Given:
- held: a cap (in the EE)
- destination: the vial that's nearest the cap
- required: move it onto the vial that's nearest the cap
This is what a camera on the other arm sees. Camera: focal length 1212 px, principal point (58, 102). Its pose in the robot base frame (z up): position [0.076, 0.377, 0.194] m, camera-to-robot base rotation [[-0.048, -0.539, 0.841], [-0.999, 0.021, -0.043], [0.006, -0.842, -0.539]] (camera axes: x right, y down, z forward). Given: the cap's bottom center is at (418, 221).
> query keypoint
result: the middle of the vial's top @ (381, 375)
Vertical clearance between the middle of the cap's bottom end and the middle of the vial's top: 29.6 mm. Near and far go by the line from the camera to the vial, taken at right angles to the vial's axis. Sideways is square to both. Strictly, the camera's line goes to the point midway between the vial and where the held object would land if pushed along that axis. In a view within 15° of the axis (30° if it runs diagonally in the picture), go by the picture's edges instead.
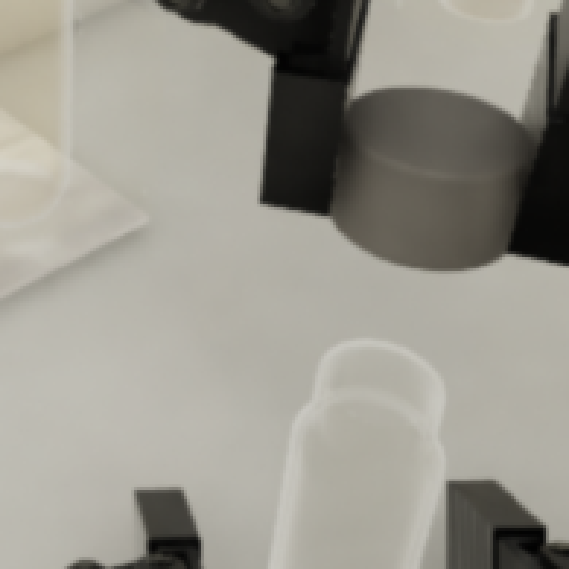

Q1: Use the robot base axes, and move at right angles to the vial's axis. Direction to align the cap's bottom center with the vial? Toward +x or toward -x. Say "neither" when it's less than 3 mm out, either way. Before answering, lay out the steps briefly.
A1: Move to the right ≈ -0.5 mm, along [-0.40, -0.92, 0.00]
Move further from the camera ≈ 5.7 mm, along [0.92, -0.40, 0.00]
x: -0.5 × -0.4 + 5.7 × 0.92 = 5.4 mm
=> +x
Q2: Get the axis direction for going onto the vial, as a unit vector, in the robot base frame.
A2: [0.00, 0.00, -1.00]
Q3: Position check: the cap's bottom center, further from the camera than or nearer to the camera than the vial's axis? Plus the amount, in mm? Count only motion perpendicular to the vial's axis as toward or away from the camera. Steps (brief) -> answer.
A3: Bottom at (418, 221), vial at (381, 375)
Gap along the axis ≈ 29.6 mm
Pushed straight on, it lands at (379, 407)
Its miss has a component of 31.7 px nearer to the camera
Scale that way ≈ 5.55 px/mm
Offset = 31.7 / 5.55 = 5.7 mm
=> 5.7 mm nearer
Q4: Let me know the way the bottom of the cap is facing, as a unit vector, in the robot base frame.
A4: [-0.08, 0.04, -1.00]
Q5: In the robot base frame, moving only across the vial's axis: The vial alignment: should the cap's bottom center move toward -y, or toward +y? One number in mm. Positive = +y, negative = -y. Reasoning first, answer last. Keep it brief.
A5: Move to the right ≈ -0.5 mm, along [-0.40, -0.92, 0.00]
Move further from the camera ≈ 5.7 mm, along [0.92, -0.40, 0.00]
y: -0.5 × -0.92 + 5.7 × -0.4 = -1.8 mm
=> -1.8
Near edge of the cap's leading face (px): (408, 271)
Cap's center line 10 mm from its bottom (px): (435, 144)
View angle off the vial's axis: 47°
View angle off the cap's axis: 59°
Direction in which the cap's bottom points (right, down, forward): [-0.04, 0.88, 0.47]
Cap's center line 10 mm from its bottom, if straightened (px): (433, 148)
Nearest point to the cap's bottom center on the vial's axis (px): (420, 191)
